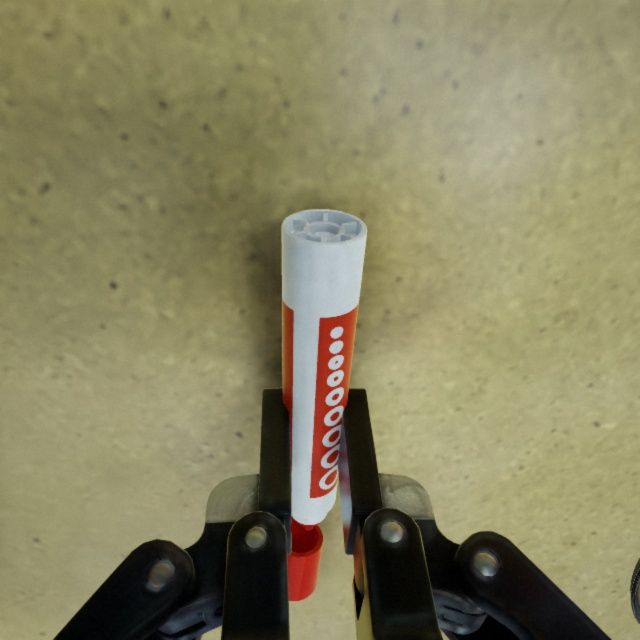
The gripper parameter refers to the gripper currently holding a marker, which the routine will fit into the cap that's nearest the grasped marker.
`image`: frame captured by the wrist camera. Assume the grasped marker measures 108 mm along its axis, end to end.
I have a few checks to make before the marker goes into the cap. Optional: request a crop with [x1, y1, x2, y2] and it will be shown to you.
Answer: [220, 410, 400, 590]
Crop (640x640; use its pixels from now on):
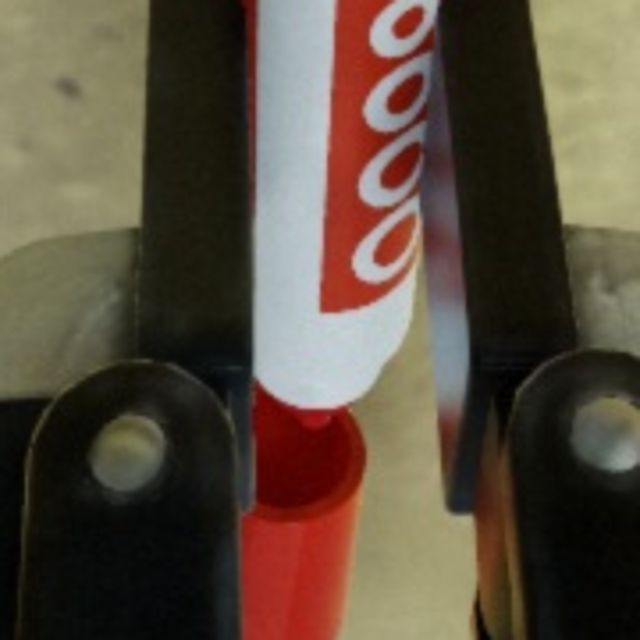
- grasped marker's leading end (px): (312, 413)
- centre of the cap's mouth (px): (282, 447)
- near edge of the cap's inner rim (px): (272, 507)
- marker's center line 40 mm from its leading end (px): (328, 120)
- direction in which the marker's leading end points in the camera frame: [-0.05, 0.82, 0.57]
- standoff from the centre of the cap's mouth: 8.6 mm
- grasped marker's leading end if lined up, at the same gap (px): (292, 386)
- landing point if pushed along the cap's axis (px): (302, 473)
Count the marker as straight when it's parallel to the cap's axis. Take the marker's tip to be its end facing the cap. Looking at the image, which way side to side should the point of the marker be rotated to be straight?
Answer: Left
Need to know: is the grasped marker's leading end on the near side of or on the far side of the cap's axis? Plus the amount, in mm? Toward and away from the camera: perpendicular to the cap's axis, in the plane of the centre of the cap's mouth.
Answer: near side, 2.5 mm
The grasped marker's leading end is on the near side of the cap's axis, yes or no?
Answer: yes
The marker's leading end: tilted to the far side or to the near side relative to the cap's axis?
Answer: far side
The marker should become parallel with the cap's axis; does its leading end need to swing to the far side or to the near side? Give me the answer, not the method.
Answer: near side
